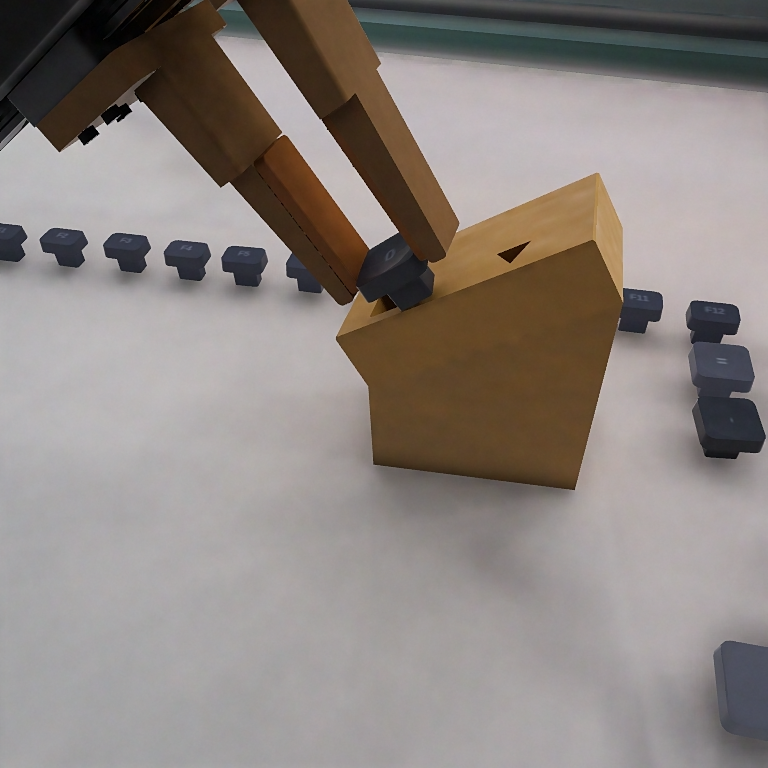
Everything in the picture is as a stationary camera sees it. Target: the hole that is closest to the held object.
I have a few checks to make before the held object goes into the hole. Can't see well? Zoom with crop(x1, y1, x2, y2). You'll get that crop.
crop(350, 210, 510, 370)
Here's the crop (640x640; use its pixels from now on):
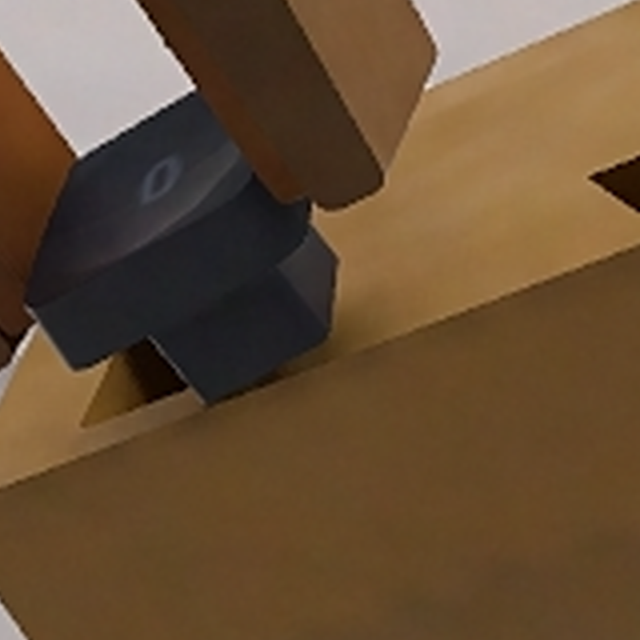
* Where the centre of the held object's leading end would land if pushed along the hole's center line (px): (282, 348)
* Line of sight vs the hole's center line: 69 degrees
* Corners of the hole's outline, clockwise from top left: (117, 346), (250, 292), (214, 379), (76, 432)
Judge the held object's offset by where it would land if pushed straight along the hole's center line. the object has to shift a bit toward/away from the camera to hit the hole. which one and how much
away, 8.0 mm
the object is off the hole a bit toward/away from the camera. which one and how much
toward, 8.0 mm
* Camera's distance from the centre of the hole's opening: 17.1 cm
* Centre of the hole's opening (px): (164, 362)
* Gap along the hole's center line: 1.3 mm
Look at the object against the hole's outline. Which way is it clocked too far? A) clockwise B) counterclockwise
B
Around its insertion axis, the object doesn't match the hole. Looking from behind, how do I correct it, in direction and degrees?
Clockwise by 5°
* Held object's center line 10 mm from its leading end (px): (166, 199)
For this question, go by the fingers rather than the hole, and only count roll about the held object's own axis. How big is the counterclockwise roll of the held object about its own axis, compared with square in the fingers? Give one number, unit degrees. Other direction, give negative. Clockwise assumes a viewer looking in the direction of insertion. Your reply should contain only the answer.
7
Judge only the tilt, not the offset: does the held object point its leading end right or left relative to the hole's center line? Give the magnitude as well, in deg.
Right, 7 degrees
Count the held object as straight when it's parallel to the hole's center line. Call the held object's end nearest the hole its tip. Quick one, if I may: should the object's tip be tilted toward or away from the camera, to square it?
Toward
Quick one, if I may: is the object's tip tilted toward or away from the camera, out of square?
Away
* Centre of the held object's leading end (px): (271, 329)
